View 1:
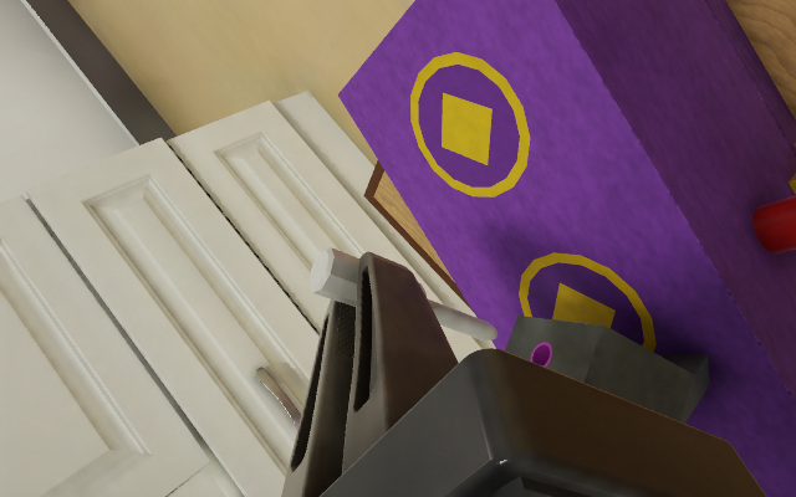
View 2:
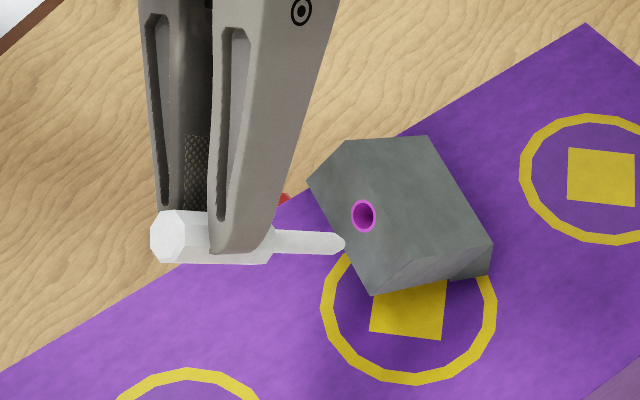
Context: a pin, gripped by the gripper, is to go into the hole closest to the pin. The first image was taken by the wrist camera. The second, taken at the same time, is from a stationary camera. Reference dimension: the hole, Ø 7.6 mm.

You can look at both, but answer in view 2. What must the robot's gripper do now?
Tilt the pin's rear end 8° down in the image and 2° away from the camera, pivoting on its leading end. Shift the pin 6.8 mm up in the image and 2.7 mm away from the camera. Then guide it straight in.
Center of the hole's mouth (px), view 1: (541, 356)
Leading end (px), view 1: (494, 334)
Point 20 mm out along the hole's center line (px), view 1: (491, 331)
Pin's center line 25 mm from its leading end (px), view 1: (432, 311)
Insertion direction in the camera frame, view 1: [0.83, 0.44, 0.35]
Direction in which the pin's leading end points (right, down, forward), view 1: [0.82, 0.35, 0.46]
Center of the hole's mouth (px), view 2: (363, 216)
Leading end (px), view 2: (341, 244)
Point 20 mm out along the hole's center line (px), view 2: (315, 222)
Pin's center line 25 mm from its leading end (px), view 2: (278, 241)
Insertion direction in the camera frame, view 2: [0.68, -0.08, 0.73]
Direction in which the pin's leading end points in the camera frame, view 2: [0.66, 0.06, 0.75]
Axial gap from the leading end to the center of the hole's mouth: 13.8 mm
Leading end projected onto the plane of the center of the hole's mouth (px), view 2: (374, 238)
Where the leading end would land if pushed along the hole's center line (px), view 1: (527, 351)

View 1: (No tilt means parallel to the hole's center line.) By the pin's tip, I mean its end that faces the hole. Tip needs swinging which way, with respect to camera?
Toward the camera.

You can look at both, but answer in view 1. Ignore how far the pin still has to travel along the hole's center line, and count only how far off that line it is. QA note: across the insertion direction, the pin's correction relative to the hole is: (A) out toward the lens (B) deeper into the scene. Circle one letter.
A
